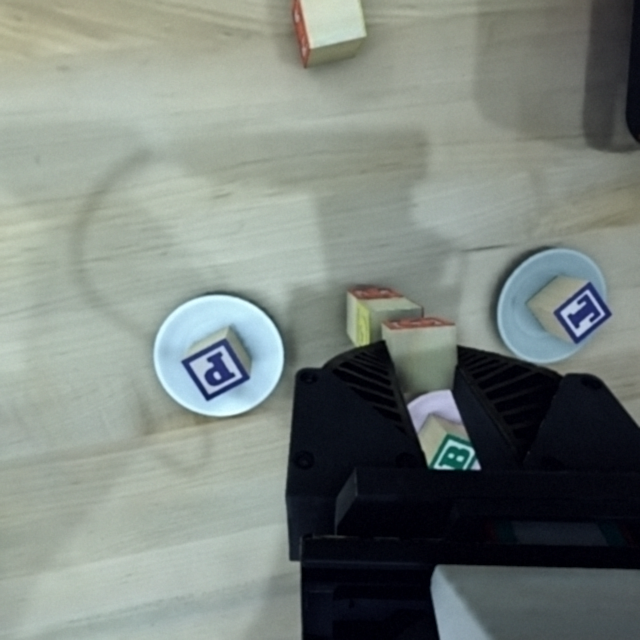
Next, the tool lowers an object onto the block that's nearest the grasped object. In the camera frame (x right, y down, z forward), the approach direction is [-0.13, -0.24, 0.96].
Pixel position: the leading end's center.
[410, 347]

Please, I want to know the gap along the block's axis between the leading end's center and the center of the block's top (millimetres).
7.3 mm

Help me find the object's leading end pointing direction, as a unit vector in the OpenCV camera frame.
[0.01, -0.11, 0.99]

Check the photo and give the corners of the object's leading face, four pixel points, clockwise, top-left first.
[381, 321], [437, 316], [440, 373], [384, 377]

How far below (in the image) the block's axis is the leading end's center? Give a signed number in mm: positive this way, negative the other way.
4.5

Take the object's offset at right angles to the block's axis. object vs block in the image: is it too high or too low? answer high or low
low

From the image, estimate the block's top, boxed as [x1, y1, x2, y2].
[368, 307, 423, 363]

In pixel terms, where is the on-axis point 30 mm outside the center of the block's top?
[416, 353]

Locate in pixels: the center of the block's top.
[396, 335]

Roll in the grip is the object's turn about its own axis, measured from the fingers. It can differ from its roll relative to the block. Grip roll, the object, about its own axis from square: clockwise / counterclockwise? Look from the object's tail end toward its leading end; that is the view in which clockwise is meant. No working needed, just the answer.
counterclockwise

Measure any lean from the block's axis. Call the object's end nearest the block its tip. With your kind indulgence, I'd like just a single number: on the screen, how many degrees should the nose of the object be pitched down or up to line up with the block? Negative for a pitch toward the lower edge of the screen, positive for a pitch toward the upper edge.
+7.2°

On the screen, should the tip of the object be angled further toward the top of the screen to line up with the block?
Yes

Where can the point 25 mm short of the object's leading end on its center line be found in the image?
[422, 357]

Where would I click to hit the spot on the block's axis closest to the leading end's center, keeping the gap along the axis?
[400, 339]

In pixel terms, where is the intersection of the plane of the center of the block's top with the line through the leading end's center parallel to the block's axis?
[406, 343]
